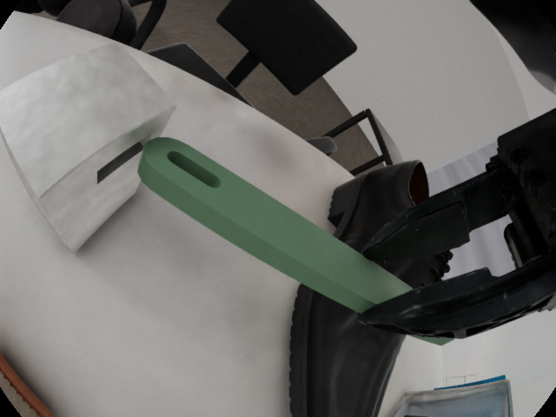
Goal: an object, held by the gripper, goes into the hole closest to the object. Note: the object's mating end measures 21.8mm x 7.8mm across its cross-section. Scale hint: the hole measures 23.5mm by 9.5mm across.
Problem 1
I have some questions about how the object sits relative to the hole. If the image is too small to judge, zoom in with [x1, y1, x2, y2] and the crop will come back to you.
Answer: [40, 90, 310, 360]
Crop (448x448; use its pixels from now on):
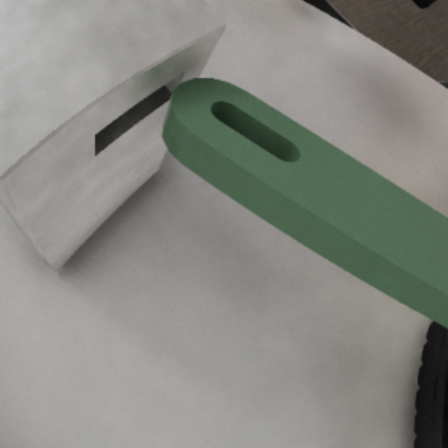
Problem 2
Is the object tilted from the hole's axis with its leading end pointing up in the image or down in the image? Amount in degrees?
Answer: down, 13°
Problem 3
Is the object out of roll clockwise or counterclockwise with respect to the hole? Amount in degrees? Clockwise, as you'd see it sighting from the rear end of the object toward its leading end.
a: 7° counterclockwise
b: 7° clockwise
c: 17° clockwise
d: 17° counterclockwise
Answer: c
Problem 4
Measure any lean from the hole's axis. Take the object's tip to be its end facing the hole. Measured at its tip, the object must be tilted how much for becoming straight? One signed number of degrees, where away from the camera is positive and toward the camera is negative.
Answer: -6°
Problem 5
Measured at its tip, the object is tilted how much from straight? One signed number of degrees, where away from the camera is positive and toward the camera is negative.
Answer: +6°
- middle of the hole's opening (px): (139, 112)
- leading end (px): (176, 98)
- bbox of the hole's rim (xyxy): [94, 71, 185, 157]
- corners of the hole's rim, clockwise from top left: (95, 134), (185, 71), (174, 96), (94, 157)
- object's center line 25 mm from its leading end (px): (278, 164)
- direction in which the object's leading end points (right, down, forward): [-0.81, -0.52, -0.26]
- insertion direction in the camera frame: [-0.65, -0.70, -0.30]
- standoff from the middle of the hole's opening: 3.5 mm
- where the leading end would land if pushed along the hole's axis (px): (165, 86)
